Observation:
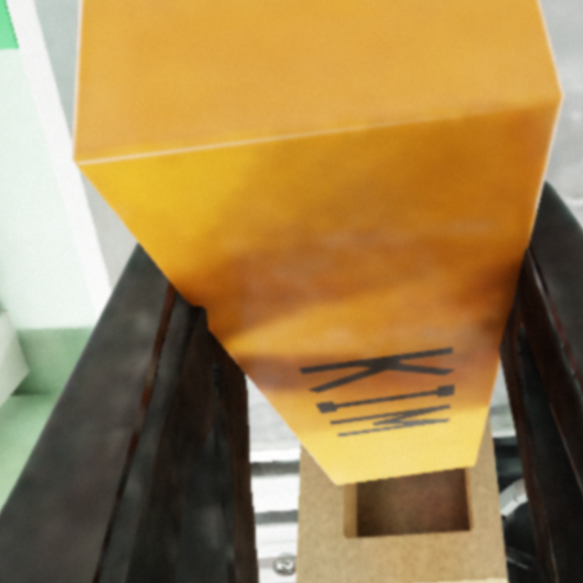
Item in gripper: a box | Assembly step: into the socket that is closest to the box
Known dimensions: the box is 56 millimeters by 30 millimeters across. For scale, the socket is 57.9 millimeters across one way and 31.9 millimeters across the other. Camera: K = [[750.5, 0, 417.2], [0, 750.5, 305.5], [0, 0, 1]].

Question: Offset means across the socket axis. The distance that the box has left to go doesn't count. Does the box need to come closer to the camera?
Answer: Yes.

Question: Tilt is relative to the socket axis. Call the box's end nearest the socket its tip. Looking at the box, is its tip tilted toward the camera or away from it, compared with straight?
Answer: away

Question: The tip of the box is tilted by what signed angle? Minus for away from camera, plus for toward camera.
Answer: -10°

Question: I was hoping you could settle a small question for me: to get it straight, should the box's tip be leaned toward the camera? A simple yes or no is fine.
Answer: Yes

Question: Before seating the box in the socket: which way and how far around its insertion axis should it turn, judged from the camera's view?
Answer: clockwise 4°

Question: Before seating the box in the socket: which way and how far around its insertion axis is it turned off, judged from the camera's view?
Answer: counterclockwise 4°
